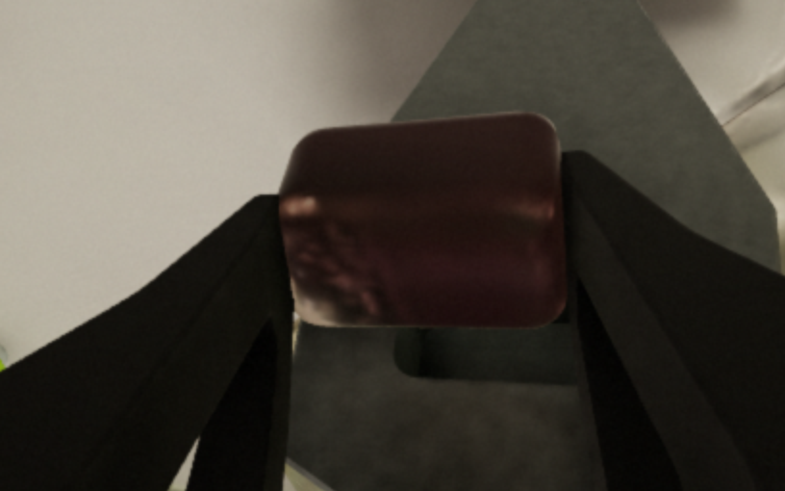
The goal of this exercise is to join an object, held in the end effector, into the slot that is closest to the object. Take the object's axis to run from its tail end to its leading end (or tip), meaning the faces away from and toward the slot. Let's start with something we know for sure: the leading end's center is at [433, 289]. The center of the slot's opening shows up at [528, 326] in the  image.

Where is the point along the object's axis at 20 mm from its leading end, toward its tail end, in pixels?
[397, 167]
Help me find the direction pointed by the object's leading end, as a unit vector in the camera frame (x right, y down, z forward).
[0.23, 0.78, 0.58]
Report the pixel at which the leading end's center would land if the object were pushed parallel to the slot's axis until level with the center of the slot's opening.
[454, 346]
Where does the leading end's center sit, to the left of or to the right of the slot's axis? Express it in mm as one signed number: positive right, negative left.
-9.7
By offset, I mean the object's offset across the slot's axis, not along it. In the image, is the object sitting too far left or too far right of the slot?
Left
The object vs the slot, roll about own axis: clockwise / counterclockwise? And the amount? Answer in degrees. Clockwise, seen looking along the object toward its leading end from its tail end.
counterclockwise, 0.3 degrees
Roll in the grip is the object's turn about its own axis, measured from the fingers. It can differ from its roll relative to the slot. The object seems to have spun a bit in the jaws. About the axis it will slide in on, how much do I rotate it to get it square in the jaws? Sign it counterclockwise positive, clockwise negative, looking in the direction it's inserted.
9.4°
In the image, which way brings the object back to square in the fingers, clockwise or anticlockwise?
anticlockwise
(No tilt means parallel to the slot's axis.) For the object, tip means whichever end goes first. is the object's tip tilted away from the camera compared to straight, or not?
no
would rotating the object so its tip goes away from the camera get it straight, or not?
yes
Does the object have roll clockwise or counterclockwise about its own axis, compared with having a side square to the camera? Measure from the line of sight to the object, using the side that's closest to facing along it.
clockwise
